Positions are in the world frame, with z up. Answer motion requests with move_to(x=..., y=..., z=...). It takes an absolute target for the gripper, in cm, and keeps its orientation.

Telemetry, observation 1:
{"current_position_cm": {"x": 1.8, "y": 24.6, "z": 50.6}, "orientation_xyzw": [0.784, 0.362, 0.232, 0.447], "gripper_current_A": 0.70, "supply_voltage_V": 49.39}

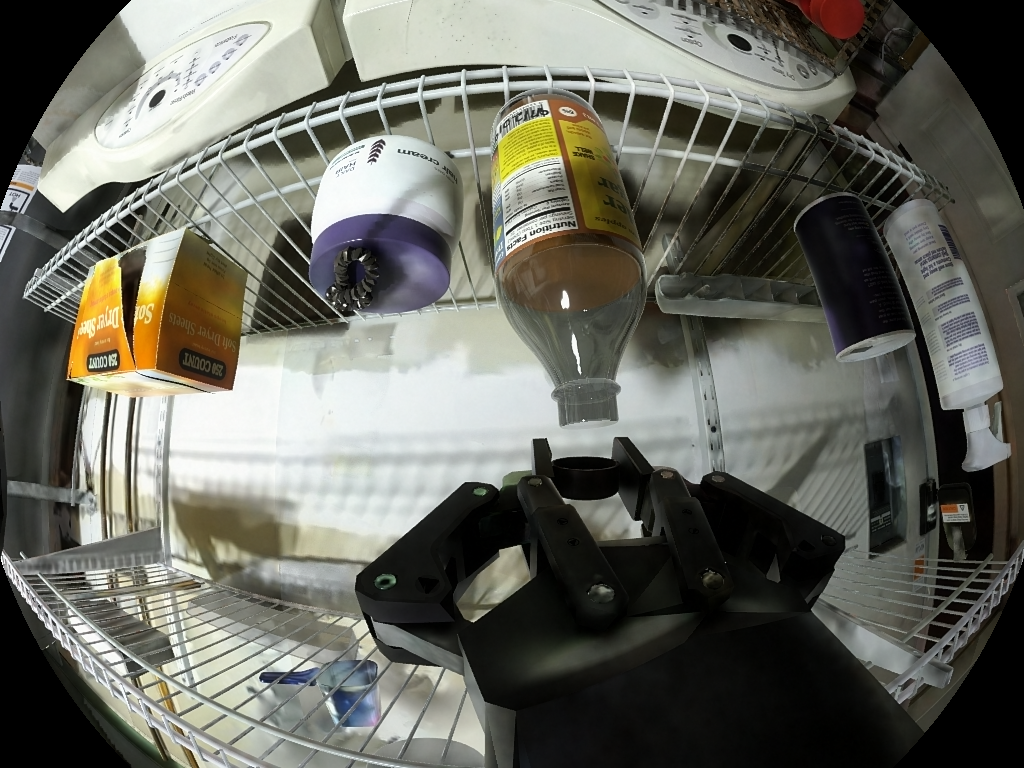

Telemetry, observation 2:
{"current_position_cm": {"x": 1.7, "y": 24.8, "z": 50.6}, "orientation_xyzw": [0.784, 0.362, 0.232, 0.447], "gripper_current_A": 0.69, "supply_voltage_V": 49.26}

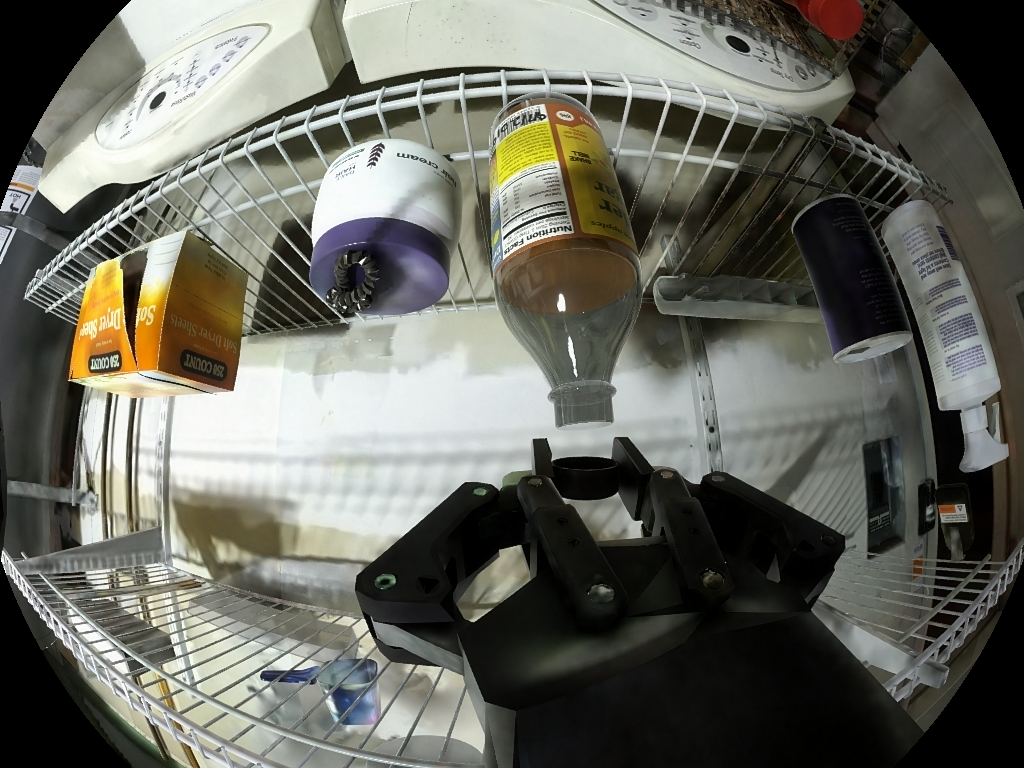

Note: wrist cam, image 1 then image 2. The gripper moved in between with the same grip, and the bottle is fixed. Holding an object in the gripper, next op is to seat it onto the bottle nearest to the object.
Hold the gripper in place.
move_to(x=1.7, y=24.8, z=50.6)
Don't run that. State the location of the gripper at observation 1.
{"x": 1.8, "y": 24.6, "z": 50.6}
